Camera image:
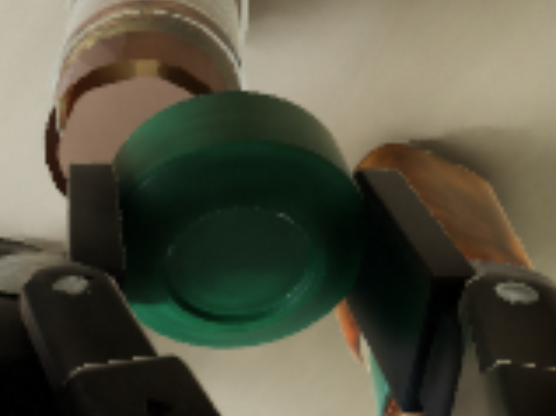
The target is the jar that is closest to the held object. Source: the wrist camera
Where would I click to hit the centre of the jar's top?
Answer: (137, 151)
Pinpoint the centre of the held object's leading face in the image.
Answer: (224, 194)
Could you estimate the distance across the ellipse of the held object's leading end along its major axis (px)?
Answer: 244
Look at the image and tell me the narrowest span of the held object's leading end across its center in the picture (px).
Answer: 194
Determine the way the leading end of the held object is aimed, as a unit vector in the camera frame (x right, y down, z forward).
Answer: [0.02, -0.60, 0.80]
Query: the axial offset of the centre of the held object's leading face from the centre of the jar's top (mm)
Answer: 17.9
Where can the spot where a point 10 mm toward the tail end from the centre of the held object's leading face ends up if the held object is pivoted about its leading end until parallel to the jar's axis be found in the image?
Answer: (225, 223)
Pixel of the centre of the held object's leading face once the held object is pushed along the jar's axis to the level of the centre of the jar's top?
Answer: (221, 149)
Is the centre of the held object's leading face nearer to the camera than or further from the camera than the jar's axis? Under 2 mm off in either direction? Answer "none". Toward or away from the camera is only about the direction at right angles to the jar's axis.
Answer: none
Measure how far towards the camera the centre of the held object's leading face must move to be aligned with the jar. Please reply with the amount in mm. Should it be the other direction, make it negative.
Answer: -0.9
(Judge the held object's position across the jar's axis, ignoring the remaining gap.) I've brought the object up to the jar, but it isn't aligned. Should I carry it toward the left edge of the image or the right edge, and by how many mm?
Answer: The left edge, 15.4 mm
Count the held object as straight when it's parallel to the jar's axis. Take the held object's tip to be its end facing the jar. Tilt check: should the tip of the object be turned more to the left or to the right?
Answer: right
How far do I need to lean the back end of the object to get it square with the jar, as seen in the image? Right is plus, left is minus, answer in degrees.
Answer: -6°
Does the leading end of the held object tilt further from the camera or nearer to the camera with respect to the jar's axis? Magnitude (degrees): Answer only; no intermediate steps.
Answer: 8 degrees nearer
